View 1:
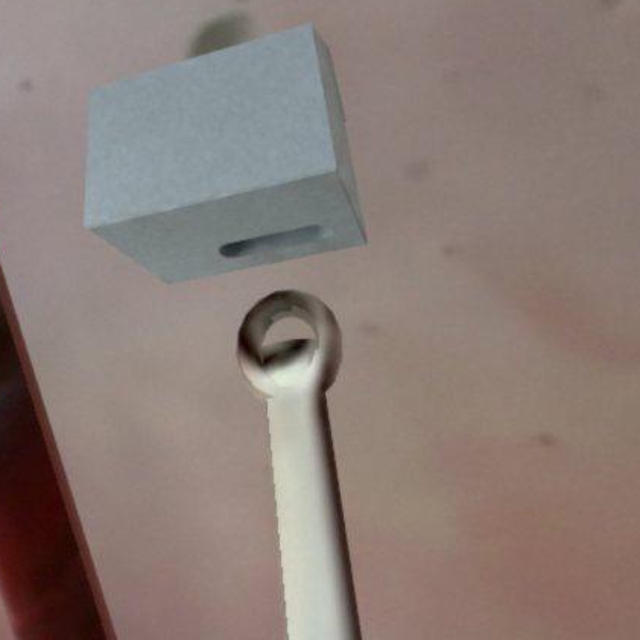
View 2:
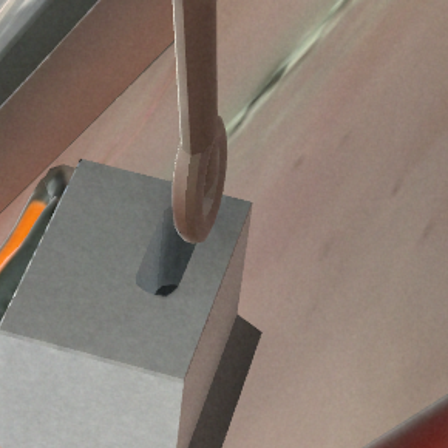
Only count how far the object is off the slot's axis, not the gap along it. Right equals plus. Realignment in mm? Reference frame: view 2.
-7 mm
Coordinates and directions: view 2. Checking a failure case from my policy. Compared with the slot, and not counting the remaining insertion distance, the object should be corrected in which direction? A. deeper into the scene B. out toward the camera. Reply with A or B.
A
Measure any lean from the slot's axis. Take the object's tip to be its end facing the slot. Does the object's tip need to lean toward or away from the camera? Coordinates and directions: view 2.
It needs to lean away from the camera.
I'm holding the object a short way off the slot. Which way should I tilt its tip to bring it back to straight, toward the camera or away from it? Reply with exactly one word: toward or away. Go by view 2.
away
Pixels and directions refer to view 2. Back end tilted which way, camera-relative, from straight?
Away from the camera.
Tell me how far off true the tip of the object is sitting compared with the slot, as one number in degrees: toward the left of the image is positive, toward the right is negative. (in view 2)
-6.4°
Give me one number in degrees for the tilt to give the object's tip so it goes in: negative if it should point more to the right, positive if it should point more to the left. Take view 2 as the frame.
+6.4°
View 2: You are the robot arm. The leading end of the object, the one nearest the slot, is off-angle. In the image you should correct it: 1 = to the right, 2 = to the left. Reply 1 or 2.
2
